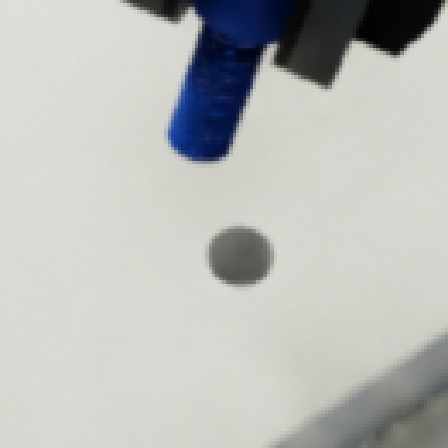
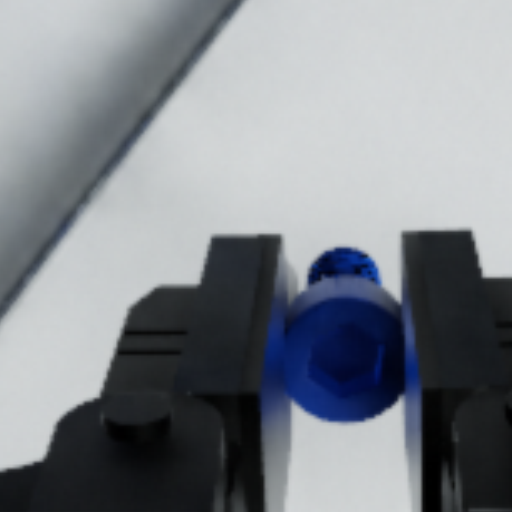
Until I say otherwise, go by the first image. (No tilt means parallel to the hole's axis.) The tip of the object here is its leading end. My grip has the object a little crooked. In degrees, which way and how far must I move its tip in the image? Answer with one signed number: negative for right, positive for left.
-18°
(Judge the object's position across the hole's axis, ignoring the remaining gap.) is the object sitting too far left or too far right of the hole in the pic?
too far left
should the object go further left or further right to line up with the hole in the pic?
further right
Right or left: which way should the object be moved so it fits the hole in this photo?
right
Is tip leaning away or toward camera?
toward
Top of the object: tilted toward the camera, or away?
Away
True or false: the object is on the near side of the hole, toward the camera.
False
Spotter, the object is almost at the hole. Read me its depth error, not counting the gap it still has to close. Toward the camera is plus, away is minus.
-1.6 mm
